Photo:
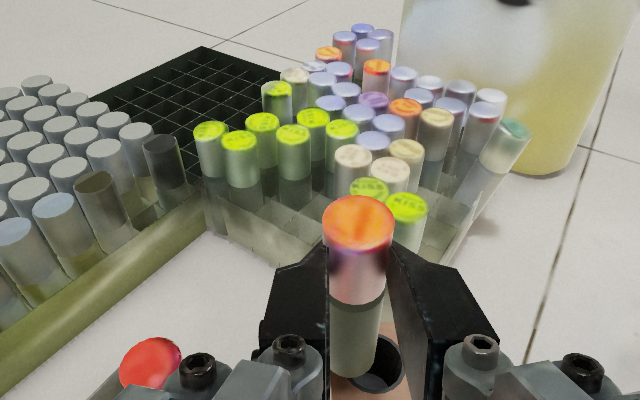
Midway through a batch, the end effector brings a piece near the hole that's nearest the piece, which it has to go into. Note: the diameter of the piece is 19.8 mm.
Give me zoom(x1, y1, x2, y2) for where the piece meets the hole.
zoom(210, 140, 470, 400)
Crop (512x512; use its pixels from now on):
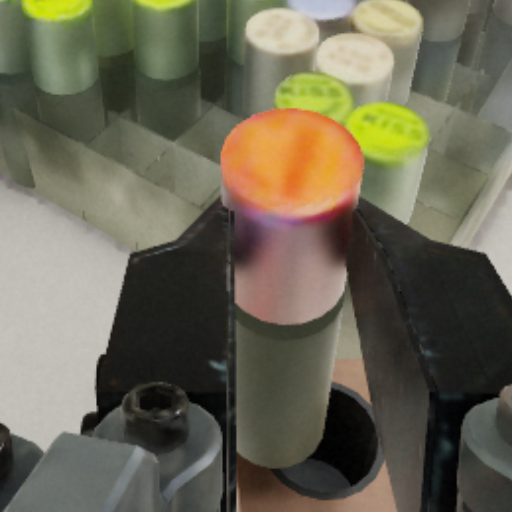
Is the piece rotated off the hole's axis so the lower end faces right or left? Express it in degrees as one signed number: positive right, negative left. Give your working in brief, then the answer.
Lower end at (273,423)
50 mm back along its center line: (284,274)
If it were straight, that would be at (291,266)
The difference has a component of 5.7 px left
At about 6.31 px/mm, that's 5.7 / 6.31 = 0.9 mm
Its upper end leans asin(0.9 / 50) = 1° that way, so its lower end points right
Final answer: +1
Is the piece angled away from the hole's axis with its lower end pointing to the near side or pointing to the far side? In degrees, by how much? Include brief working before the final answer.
Lower end at (273,423)
50 mm back along its center line: (284,274)
If it were straight, that would be at (291,266)
The difference has a component of 9.1 px to the near side
At about 5.0 px/mm, that's 9.1 / 5.0 = 1.8 mm
Its upper end leans asin(1.8 / 50) = 2° that way, so its lower end points to the far side
Final answer: 2° to the far side
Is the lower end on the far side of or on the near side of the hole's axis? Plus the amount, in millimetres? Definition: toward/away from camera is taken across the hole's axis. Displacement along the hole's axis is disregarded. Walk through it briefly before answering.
Lower end at (273,423), hole at (321,436)
Gap along the axis ≈ 9.2 mm
Pushed straight in, it lands at (271,446)
Its miss has a component of 19.6 px to the near side
Scale that way ≈ 4.52 px/mm
Offset = 19.6 / 4.52 = 4.3 mm
Final answer: 4.3 mm to the near side
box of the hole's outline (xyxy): [265, 386, 378, 492]
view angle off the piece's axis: 27°
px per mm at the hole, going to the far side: 4.5
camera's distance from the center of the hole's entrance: 19.3 cm
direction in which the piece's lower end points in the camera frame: [0.01, 0.72, 0.69]
